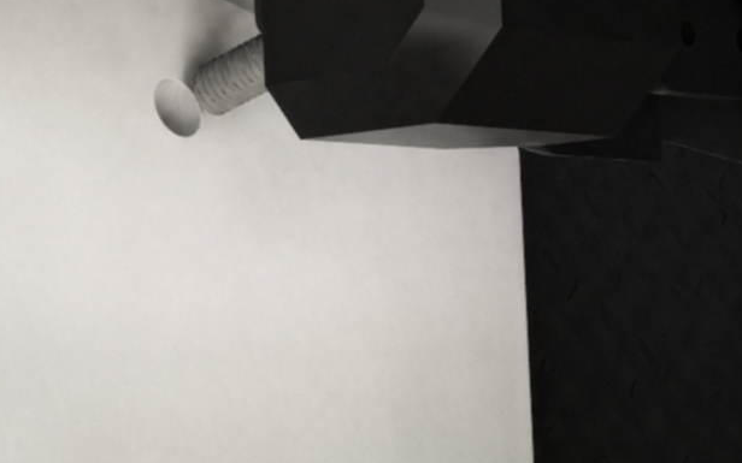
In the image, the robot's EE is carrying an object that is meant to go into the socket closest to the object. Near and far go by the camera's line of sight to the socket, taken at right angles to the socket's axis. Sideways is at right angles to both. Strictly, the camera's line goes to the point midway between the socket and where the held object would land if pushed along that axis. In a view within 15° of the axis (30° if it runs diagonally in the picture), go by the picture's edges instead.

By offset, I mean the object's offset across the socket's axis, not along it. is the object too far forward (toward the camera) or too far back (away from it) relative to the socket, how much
too far back, 5.4 mm

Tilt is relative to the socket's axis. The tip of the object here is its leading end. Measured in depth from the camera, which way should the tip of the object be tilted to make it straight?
Away from the camera

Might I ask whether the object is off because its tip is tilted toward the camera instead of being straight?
Yes
